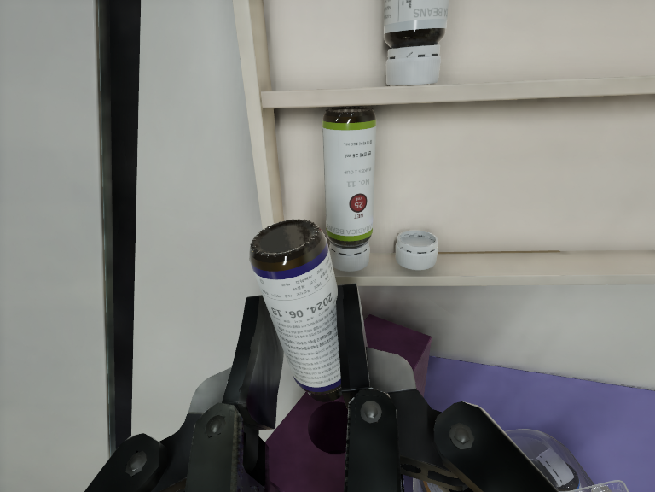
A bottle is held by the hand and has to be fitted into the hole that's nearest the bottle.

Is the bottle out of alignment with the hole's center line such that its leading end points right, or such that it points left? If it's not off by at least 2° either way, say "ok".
right
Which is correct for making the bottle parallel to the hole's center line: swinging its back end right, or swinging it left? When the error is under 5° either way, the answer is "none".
right
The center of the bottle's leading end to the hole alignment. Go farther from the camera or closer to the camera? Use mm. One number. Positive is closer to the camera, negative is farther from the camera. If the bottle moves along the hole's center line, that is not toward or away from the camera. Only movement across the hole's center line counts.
-1.0
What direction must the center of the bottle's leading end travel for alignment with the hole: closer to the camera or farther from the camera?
farther
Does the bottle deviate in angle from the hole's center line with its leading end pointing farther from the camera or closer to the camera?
farther
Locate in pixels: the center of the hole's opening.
[335, 425]
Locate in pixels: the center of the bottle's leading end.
[327, 381]
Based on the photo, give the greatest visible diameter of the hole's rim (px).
55
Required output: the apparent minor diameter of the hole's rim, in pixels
52
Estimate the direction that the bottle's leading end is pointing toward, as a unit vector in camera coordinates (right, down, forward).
[0.19, 0.83, 0.53]
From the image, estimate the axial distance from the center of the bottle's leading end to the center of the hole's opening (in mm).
30.3
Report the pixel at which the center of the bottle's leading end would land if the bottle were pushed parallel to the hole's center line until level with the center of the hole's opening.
[330, 428]
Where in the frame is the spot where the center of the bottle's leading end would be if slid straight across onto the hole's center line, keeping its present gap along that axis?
[333, 378]
